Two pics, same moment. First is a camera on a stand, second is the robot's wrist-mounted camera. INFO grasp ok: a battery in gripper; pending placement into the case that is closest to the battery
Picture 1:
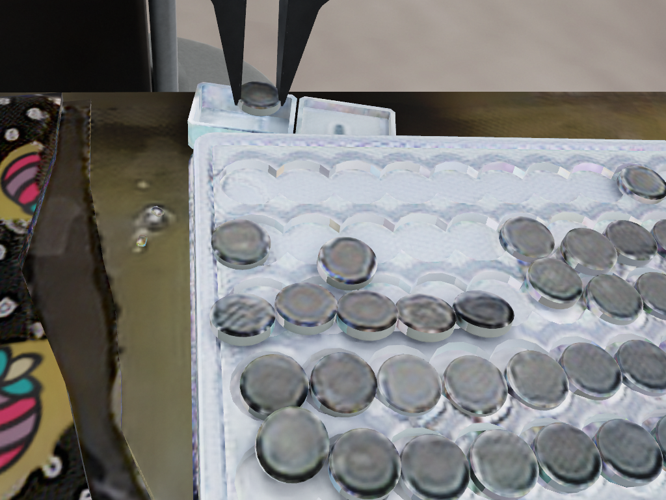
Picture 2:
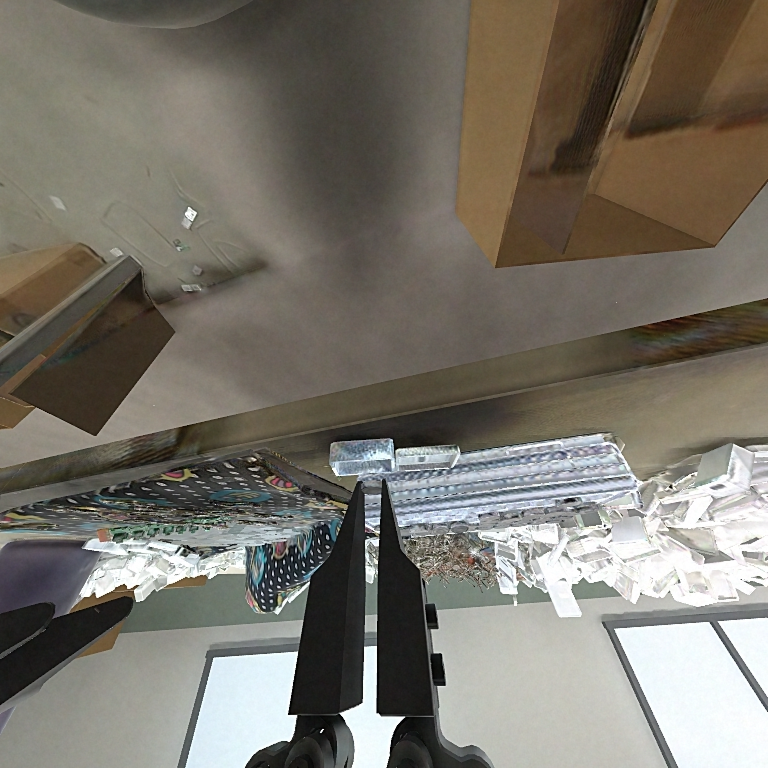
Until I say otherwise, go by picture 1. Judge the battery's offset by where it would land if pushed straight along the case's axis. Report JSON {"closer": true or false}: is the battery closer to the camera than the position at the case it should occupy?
{"closer": true}
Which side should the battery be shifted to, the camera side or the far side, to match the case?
The far side, 4.6 mm.
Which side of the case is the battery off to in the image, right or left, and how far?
Right, 3.6 mm
